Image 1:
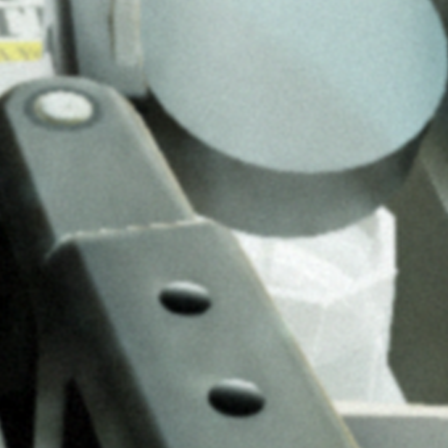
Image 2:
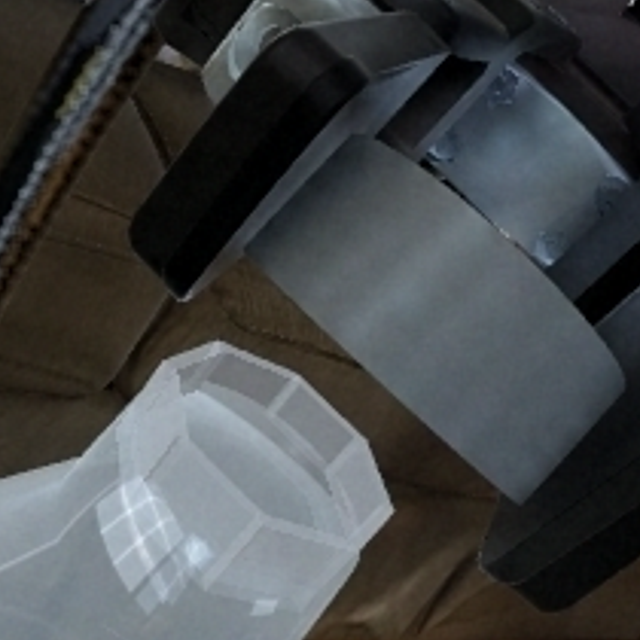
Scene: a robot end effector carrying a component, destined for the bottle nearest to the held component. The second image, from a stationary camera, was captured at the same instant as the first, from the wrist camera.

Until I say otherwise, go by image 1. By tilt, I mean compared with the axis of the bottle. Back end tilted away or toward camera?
toward
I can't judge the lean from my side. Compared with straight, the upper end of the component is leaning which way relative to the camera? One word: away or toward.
toward
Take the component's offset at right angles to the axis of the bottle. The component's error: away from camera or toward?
Away from the camera.
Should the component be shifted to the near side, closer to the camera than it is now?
Yes
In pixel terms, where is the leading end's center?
[270, 109]
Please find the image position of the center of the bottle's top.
[281, 224]
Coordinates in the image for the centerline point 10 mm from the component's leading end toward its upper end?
[286, 51]
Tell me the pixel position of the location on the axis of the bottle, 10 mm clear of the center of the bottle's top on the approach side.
[299, 145]
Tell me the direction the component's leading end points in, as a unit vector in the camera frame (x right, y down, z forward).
[-0.01, 0.59, 0.81]
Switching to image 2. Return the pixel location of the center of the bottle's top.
[281, 439]
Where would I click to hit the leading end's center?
[381, 377]
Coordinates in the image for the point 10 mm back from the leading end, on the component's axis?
[467, 284]
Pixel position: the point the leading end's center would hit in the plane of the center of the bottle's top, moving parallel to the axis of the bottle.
[295, 475]
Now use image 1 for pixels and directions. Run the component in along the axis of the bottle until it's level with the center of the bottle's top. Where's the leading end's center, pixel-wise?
[251, 202]
